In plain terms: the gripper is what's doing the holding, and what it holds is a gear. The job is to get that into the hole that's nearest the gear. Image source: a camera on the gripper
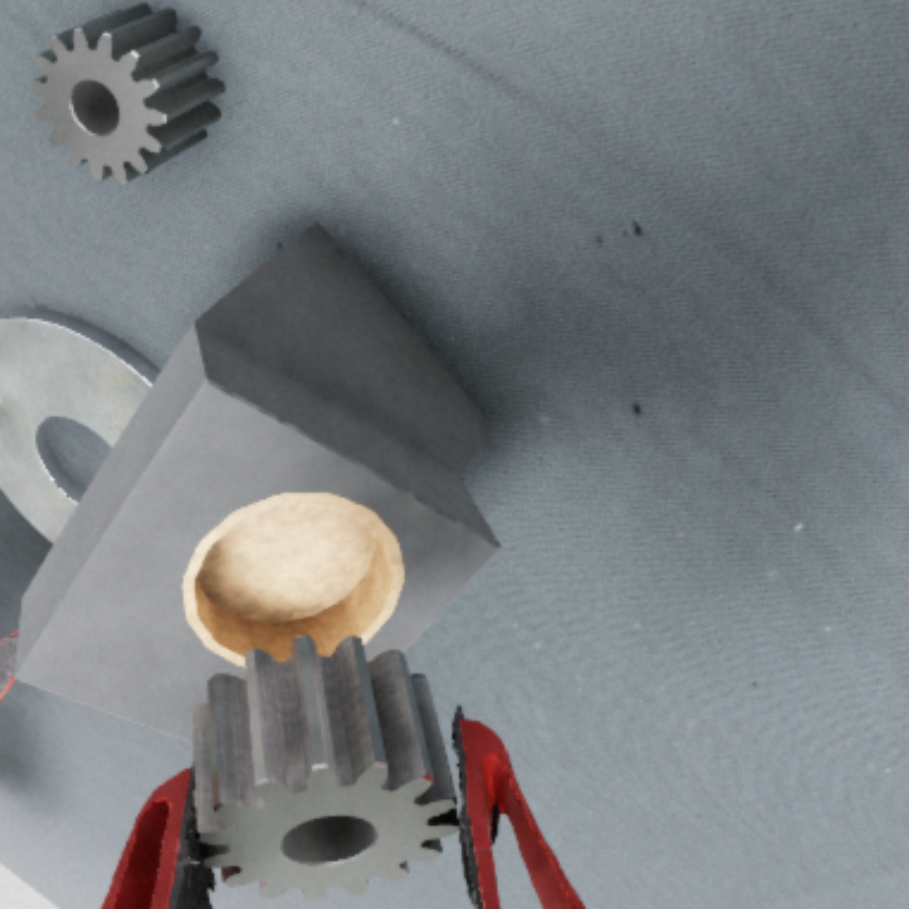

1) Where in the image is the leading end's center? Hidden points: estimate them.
(312, 716)

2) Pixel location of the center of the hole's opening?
(295, 588)

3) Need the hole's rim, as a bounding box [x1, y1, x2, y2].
[194, 503, 392, 664]

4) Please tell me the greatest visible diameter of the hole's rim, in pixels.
201

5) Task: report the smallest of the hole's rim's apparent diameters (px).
157

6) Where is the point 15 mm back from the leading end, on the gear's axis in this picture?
(322, 786)

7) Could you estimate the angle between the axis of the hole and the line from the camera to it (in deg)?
39

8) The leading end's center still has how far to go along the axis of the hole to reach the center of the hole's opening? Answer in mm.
45 mm

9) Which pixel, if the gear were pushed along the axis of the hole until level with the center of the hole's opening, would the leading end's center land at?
(274, 564)

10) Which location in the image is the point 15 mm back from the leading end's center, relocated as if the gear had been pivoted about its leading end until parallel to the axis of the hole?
(328, 780)

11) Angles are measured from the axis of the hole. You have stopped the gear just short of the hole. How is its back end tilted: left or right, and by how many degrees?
Left, 5°

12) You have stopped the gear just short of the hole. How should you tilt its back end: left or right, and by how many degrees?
Right, 5°

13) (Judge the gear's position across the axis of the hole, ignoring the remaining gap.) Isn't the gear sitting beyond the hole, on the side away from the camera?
No

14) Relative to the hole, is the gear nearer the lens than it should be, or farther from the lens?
Nearer

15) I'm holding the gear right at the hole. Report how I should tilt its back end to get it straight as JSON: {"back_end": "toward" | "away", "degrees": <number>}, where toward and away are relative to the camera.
{"back_end": "toward", "degrees": 5}

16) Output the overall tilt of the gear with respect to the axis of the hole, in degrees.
7
